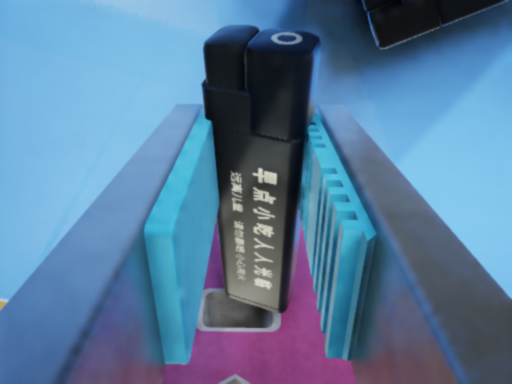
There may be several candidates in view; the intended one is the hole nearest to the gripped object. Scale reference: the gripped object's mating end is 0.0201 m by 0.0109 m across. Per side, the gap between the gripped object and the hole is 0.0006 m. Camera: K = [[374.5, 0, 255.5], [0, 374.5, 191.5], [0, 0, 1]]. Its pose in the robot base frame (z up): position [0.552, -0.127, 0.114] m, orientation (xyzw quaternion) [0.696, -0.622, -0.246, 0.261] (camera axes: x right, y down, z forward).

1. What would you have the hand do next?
Twist the gripped object 19° counterclockwise, as seen from its rear end. Move the gripped object 0.64 cm left and 0.49 cm towards the camera. Then guide it straight in.
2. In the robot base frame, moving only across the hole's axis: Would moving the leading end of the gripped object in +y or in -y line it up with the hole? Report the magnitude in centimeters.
+y, 0.60 cm
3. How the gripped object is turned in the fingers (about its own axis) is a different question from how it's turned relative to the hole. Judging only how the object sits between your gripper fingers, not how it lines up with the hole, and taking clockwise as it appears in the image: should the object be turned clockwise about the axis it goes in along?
No
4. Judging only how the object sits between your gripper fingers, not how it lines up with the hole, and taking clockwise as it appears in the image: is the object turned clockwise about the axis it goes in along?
Yes
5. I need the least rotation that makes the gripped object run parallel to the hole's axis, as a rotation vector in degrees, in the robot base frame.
[0, 1, 0]
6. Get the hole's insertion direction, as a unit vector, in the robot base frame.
[-0.99, -0.11, 0.00]
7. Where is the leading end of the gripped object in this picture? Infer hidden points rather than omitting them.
[258, 291]
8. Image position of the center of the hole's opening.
[238, 309]
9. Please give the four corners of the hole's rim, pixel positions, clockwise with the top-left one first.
[205, 291], [273, 292], [274, 328], [201, 327]
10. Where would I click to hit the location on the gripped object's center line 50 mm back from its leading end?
[259, 166]
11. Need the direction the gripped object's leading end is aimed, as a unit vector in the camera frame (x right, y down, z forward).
[0.01, 0.73, 0.68]
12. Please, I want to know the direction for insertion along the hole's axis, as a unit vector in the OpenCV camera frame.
[0.00, 0.74, 0.67]
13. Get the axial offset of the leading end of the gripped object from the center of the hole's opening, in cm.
0.13 cm
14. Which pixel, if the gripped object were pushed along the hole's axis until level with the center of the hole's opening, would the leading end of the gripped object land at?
[258, 294]
